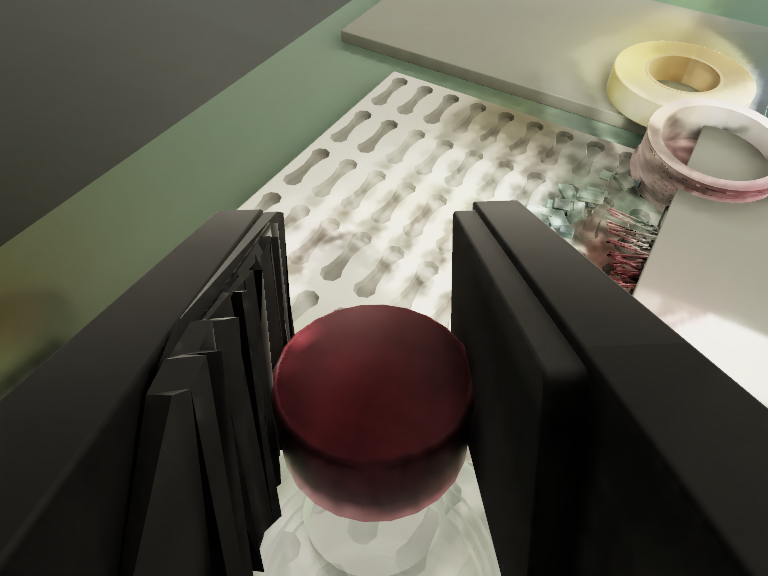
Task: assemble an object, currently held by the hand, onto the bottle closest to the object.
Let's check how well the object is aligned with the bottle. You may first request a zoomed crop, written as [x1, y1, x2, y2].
[210, 196, 590, 576]
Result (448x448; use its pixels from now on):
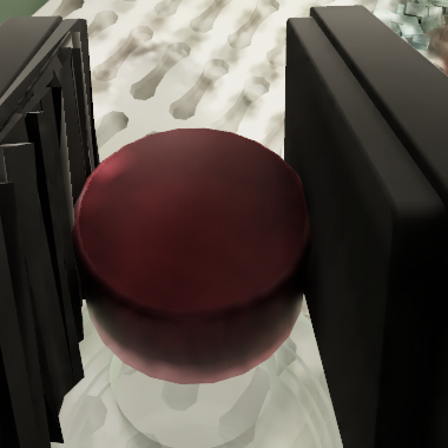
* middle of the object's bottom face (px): (195,282)
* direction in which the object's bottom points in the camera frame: [0.01, 0.73, 0.69]
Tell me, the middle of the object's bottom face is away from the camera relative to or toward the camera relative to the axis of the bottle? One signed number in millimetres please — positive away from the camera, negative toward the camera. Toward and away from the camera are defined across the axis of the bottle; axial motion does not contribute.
+3.9
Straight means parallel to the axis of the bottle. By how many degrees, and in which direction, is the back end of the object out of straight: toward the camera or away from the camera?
7°, away from the camera
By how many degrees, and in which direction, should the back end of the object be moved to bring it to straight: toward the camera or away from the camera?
7°, toward the camera
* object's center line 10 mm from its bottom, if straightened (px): (194,241)
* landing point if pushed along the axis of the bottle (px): (196,327)
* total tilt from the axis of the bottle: 7°
